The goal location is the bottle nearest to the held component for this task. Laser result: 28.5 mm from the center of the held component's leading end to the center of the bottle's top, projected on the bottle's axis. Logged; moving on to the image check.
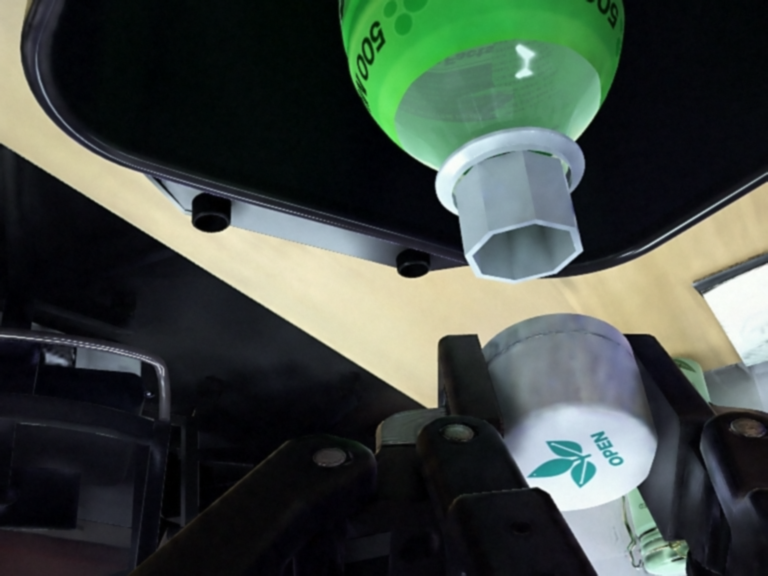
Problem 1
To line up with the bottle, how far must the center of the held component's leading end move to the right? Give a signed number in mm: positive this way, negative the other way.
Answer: -0.8

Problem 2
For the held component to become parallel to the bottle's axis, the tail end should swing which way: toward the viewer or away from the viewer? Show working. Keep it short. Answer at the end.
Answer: If it were straight, the held component would be seen about 67° from end-on
It's seen about 48° from end-on
Its tail end leans 67 - 48 = 19° toward the viewer, so its leading end points away from the viewer
Answer: away

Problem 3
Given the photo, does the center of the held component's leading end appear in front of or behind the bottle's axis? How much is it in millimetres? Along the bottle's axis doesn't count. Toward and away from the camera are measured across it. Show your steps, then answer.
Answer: Leading end at (551,370), bottle at (524,253)
Gap along the axis ≈ 28.5 mm
Pushed straight on, it lands at (525,240)
Its miss has a component of 12.6 px toward the viewer
Scale that way ≈ 2.55 px/mm
Offset = 12.6 / 2.55 = 4.9 mm
Answer: in front, 4.9 mm
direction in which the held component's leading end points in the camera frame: [-0.01, -0.66, 0.75]
